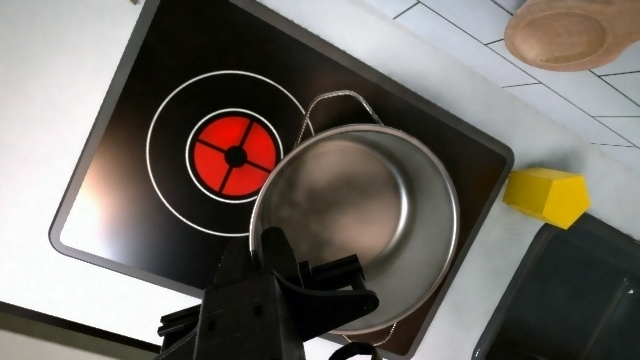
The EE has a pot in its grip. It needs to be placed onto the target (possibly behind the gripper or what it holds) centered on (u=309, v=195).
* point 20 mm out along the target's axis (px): [314, 202]
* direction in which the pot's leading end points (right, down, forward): [-0.19, -0.17, 0.97]
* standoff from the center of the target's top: 3 mm
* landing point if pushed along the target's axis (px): [336, 209]

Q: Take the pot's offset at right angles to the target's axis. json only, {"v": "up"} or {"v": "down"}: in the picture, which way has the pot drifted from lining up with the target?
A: {"v": "down"}

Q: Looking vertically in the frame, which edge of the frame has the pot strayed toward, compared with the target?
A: The bottom edge

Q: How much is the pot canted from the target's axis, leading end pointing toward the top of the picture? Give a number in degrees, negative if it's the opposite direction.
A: -1

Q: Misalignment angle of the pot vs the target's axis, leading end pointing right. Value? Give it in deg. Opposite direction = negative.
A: 1

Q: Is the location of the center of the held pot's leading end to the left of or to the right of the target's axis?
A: right
